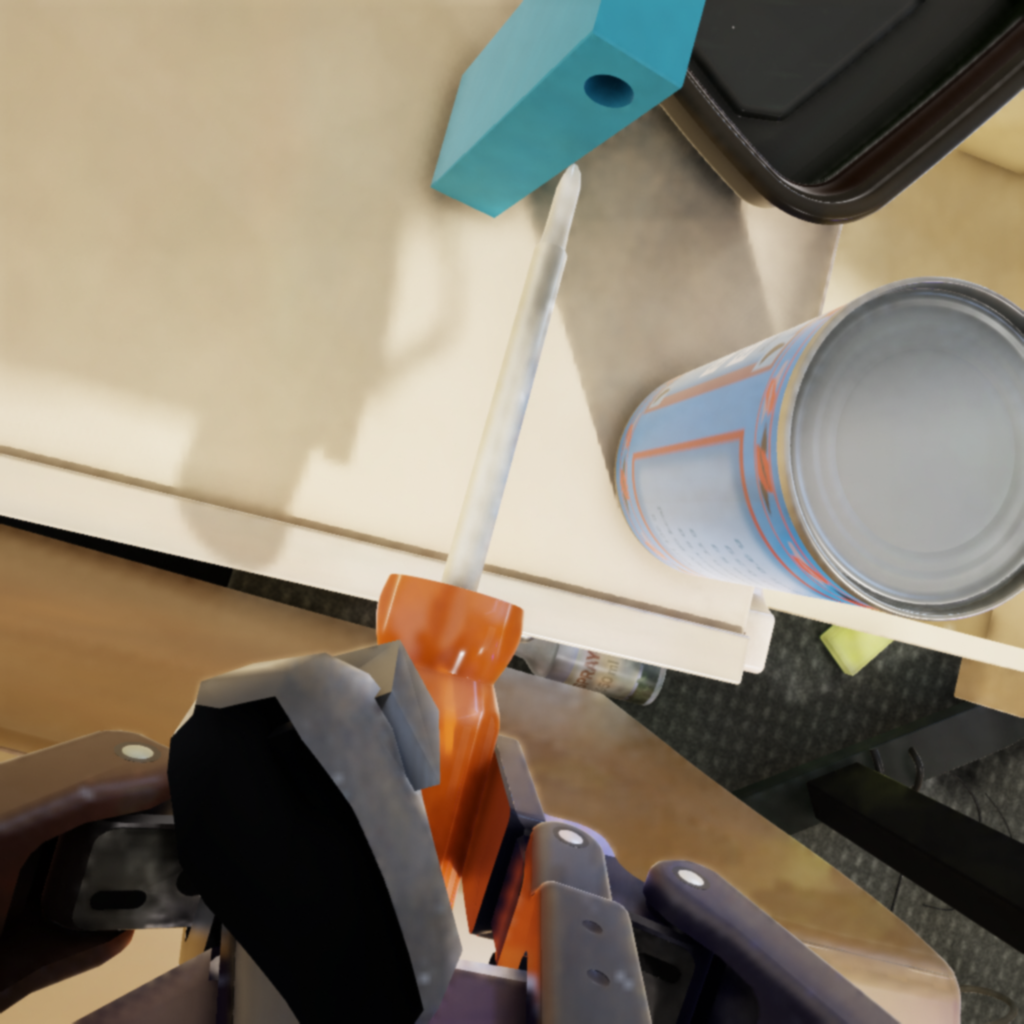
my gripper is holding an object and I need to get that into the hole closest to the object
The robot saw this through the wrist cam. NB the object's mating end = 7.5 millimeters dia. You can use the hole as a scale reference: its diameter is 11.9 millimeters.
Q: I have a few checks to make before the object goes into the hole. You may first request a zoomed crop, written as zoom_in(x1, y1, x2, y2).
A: zoom_in(440, 0, 750, 310)
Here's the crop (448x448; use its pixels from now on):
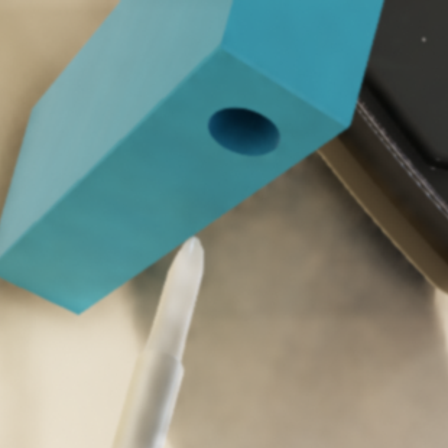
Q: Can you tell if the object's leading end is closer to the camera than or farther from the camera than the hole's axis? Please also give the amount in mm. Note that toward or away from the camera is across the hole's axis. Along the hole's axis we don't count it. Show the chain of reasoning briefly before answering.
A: Leading end at (194, 238), hole at (243, 132)
Gap along the axis ≈ 20.7 mm
Pushed straight in, it lands at (228, 115)
Its miss has a component of 12.5 px closer to the camera
Scale that way ≈ 3.88 px/mm
Offset = 12.5 / 3.88 = 3.2 mm
Answer: Closer, 3.2 mm
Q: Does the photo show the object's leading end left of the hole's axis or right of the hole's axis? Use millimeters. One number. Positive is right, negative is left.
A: -3.0
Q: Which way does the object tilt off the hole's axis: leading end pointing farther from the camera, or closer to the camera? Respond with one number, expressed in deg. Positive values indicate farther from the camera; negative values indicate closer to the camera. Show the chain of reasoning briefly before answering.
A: Leading end at (194, 238)
30 mm back along its center line: (147, 410)
If it were straight, that would be at (144, 420)
The difference has a component of 9.4 px closer to the camera
At about 2.26 px/mm, that's 9.4 / 2.26 = 4.2 mm
Its tail end leans asin(4.2 / 30) = 8° that way, so its leading end points farther from the camera
Answer: 8
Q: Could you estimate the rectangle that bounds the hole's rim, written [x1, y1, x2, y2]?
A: [208, 107, 280, 155]
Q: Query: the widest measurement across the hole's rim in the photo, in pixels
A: 74 px
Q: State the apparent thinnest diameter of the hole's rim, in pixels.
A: 45 px
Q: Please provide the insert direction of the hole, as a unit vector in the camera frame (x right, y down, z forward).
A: [0.26, -0.96, 0.06]
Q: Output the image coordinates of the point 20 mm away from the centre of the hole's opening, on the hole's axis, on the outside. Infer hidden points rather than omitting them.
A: (211, 249)
